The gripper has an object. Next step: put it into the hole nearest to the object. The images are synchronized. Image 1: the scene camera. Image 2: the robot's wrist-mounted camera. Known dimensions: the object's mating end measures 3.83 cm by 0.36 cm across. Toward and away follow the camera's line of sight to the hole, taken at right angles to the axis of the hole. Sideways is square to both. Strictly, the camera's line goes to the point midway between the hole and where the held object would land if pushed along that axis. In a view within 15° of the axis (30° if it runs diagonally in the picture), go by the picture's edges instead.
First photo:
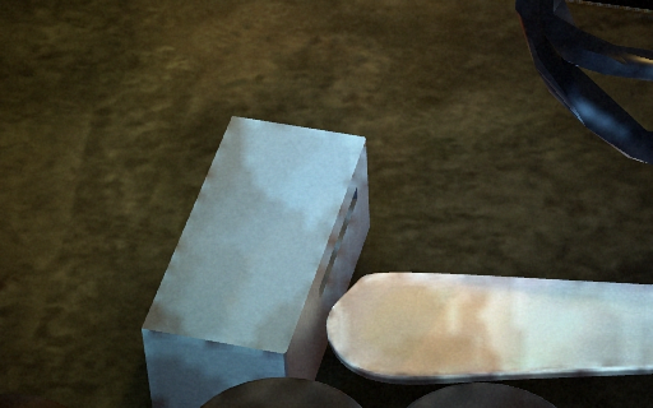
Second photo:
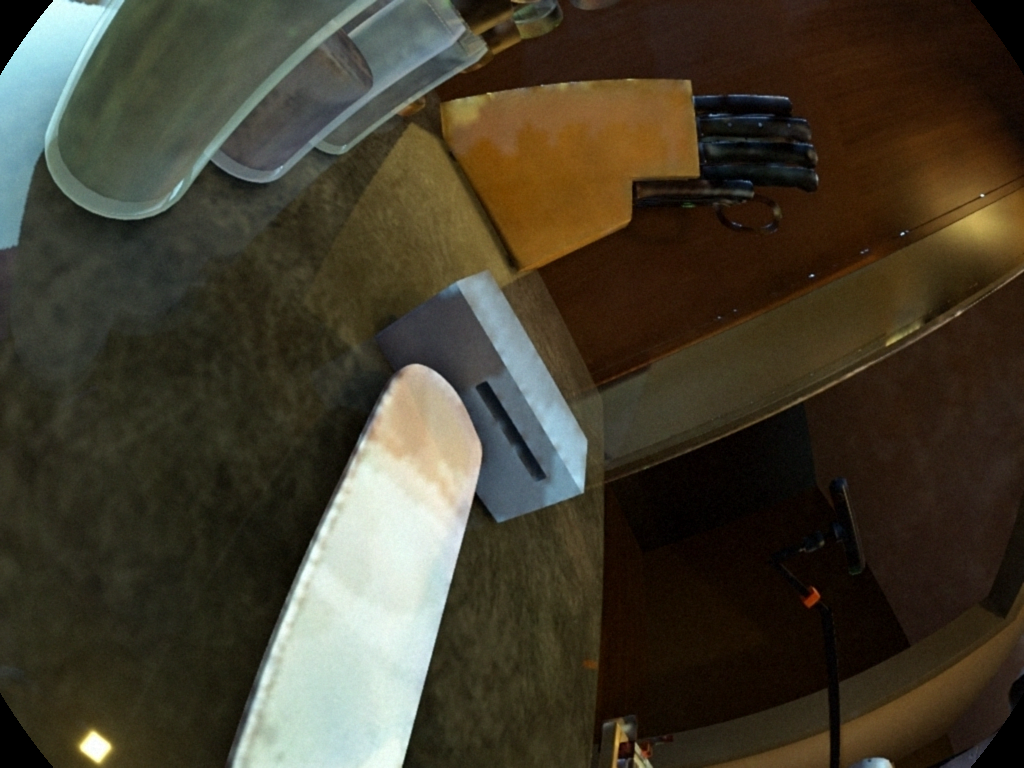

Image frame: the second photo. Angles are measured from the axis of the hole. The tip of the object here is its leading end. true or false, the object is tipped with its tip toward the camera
true
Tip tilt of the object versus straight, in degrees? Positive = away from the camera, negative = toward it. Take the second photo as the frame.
-2°
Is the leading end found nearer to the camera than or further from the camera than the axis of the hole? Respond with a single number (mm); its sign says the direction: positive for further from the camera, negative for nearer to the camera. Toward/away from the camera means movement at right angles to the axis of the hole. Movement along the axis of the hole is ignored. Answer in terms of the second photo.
-2
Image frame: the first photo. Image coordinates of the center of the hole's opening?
[338, 242]
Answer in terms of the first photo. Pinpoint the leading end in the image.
[327, 325]
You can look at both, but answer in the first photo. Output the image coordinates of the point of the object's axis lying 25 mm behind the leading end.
[419, 327]
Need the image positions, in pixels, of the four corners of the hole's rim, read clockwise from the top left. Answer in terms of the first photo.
[356, 186], [357, 198], [319, 301], [318, 288]
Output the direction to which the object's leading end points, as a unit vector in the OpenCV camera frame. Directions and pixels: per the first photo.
[-0.99, -0.01, 0.15]
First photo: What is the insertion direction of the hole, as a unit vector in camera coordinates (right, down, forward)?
[-0.96, -0.16, 0.21]
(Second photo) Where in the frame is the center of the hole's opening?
[512, 434]
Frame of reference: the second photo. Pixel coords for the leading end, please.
[451, 393]
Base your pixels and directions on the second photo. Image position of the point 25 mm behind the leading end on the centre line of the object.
[433, 437]
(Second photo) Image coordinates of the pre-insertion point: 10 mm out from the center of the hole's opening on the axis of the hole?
[505, 449]
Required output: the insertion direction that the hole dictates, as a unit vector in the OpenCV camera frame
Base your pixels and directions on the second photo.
[0.19, -0.36, 0.91]
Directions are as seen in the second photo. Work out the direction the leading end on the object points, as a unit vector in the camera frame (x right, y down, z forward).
[0.07, -0.46, 0.89]
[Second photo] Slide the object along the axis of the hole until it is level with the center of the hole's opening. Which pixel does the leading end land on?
[453, 390]
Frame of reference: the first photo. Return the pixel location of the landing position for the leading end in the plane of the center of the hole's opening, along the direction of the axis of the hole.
[319, 323]
